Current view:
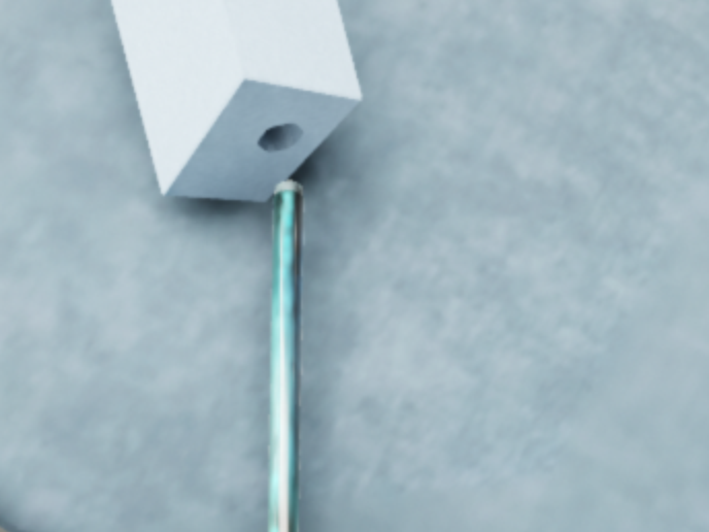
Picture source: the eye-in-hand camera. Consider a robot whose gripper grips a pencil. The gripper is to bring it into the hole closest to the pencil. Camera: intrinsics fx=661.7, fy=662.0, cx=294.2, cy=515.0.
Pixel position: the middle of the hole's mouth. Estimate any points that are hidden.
[280, 138]

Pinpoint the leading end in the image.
[288, 185]

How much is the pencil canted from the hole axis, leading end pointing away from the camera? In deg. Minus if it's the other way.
3

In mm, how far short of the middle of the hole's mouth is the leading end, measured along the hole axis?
8.5 mm

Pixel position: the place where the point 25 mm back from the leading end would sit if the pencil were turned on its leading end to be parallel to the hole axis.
[315, 286]

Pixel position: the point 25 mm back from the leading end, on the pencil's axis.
[287, 289]

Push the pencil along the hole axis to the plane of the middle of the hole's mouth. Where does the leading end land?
[279, 151]

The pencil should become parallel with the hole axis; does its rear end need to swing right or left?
Right

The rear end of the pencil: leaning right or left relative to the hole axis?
Left

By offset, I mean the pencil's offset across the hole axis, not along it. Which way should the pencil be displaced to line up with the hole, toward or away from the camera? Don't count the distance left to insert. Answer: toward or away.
toward

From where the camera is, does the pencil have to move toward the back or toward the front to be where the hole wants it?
front

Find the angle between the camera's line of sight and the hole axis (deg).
61°

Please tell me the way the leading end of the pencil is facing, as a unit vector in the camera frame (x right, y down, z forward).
[0.02, -1.00, 0.01]
